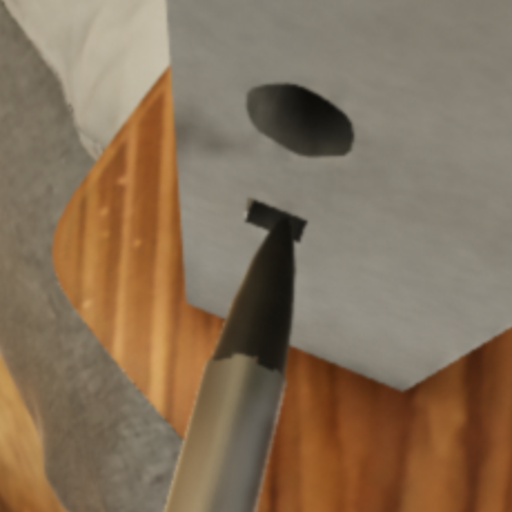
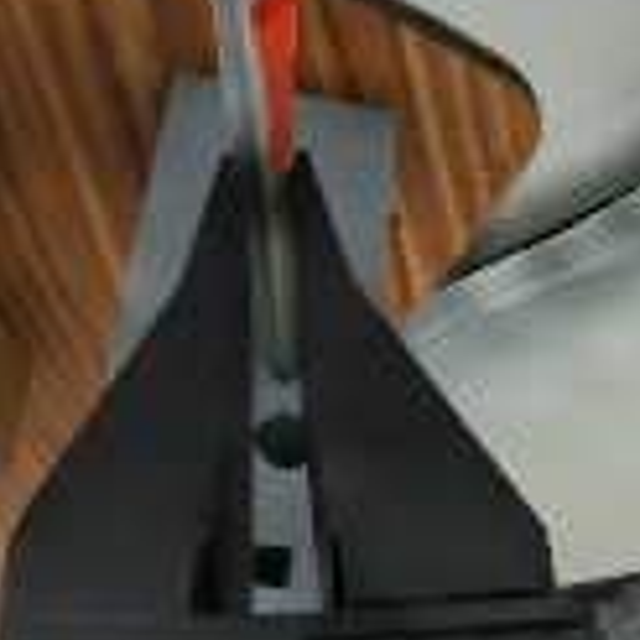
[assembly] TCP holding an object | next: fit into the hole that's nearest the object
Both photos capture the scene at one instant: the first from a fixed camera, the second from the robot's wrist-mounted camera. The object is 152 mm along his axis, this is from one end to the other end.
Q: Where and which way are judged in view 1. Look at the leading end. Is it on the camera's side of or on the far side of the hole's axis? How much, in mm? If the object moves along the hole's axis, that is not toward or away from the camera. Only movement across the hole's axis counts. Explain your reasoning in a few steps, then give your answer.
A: View 1: leading end at [284, 221], hole at [299, 123]
View 2: leading end at [285, 382], hole at [286, 440]
Let g be the gap along the axis, d the offset away from view 1's camera, and s the offset to the right in view 1
s ≈ 2.6 mm
In view 1 it looks 9.8 mm out along the axis: 0.88 g + 0.48 d - 0.01 s = 9.8
In view 2 it looks 10.3 mm out along the axis: 0.5 g + 0.86 d - 0.04 s = 10.3
Solving: g = 6.7 mm, d = 8.2 mm
Answer: 8.2 mm to the far side

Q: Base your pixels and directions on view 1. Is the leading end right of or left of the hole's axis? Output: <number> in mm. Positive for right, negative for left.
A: 2.6

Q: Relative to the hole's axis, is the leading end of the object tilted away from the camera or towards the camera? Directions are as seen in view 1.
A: Away

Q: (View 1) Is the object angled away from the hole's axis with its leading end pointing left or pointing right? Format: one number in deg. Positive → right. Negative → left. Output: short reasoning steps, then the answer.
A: Leading end at [284, 221]
30 mm back along its center line: [217, 483]
If it were straight, that would be at [176, 479]
The difference has a component of 37.4 px right
At about 10.19 px/mm, that's 37.4 / 10.19 = 3.7 mm
Its back end leans asin(3.7 / 30) = 7° that way, so its leading end points left
Answer: -7
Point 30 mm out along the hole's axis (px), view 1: [181, 399]
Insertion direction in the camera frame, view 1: [0.38, -0.91, 0.16]
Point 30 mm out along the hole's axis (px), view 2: [309, 354]
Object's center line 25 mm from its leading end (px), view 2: [280, 331]
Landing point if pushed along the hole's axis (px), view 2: [281, 400]
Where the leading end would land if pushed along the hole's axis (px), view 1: [307, 167]

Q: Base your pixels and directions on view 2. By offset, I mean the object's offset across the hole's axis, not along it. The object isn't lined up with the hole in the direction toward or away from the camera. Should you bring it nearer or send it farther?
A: Nearer
